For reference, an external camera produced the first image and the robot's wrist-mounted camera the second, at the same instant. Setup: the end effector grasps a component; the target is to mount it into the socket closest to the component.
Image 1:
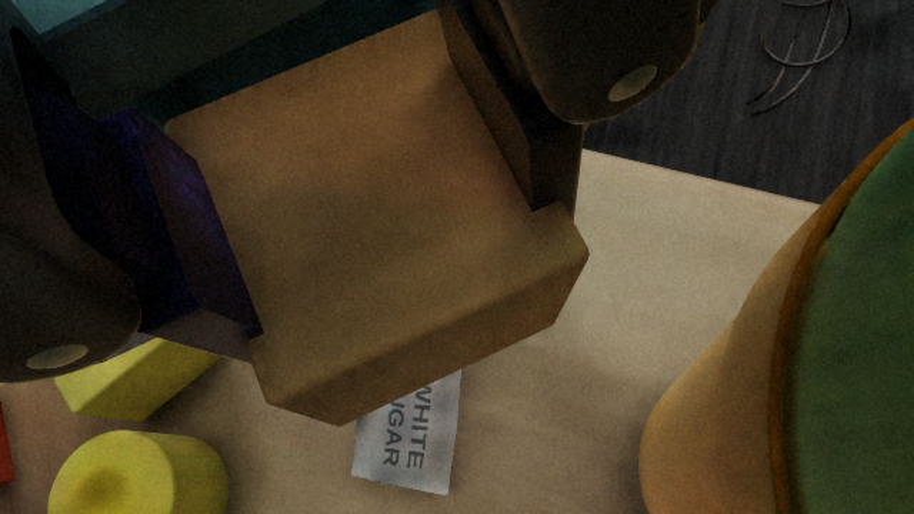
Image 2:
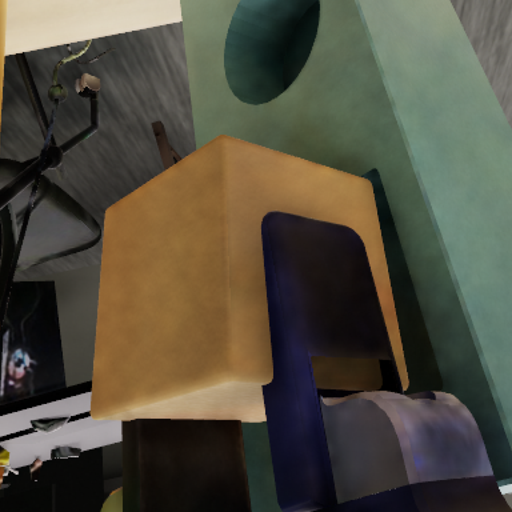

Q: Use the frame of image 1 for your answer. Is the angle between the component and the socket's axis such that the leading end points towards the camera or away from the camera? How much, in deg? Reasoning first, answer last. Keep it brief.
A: If it were straight, the component would be seen about 57° from end-on
It's seen about 59° from end-on
Its tail end leans 59 - 57 = 2° away from the camera, so its leading end points towards the camera
Final answer: towards, 2°
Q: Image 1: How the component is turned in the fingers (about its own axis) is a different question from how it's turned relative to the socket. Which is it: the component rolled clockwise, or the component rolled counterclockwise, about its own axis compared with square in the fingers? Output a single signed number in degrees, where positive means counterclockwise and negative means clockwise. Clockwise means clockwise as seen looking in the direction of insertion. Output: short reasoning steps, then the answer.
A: Across its leading end, its midline runs from (214, 182) to (454, 78)
Square in the fingers, that would run from (220, 187) to (453, 71)
So it's rolled about 6° clockwise
Final answer: -6
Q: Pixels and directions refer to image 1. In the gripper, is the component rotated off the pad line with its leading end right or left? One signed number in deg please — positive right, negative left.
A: -1
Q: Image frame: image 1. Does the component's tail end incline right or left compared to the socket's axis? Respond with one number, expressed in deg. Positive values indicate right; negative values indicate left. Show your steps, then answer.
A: Leading end at (336, 129)
30 mm back along its center line: (421, 311)
If it were straight, that would be at (425, 306)
The difference has a component of 5.3 px left
At about 7.64 px/mm, that's 5.3 / 7.64 = 0.7 mm
Its tail end leans asin(0.7 / 30) = 1° that way, so its leading end points right
Final answer: -1
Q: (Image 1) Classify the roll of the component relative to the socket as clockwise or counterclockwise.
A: clockwise
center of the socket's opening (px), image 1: (327, 110)
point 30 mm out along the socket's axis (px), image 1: (414, 285)
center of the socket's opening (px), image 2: (328, 305)
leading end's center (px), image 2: (316, 301)
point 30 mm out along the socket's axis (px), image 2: (201, 295)
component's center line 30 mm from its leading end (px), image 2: (188, 281)
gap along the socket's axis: 3.0 mm
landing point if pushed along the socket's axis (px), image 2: (328, 302)
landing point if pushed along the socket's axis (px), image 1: (328, 113)
